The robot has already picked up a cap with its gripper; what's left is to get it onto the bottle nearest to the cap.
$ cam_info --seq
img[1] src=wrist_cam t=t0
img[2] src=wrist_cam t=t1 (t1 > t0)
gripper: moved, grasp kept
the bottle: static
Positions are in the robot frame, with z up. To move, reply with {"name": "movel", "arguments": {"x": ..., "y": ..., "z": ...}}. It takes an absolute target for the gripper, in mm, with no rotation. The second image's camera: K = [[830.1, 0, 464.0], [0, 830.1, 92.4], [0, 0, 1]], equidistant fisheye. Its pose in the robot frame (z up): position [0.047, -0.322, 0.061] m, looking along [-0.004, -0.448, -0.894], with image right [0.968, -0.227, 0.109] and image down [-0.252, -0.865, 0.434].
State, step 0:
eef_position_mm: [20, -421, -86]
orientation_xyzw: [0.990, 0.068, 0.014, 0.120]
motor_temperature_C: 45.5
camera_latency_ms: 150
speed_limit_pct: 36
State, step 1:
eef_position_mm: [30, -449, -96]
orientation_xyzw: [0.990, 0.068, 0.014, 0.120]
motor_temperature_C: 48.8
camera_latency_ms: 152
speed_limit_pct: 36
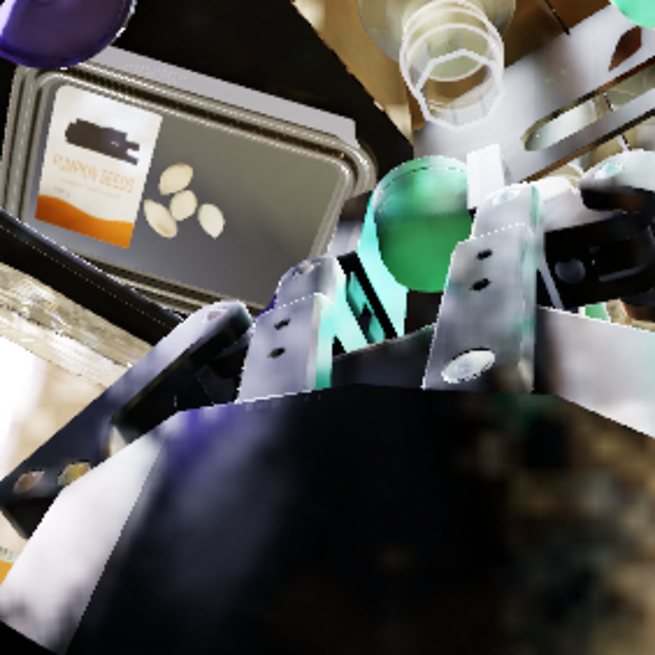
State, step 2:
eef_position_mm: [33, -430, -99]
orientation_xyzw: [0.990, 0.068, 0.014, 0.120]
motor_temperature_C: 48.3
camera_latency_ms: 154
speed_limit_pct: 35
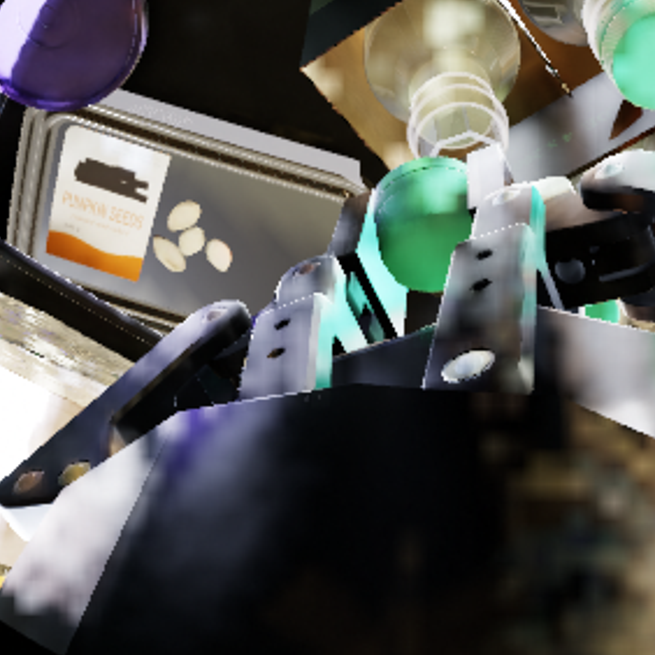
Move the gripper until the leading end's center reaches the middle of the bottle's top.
{"name": "movel", "arguments": {"x": 43, "y": -431, "z": -109}}
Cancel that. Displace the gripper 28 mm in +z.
{"name": "movel", "arguments": {"x": 33, "y": -430, "z": -71}}
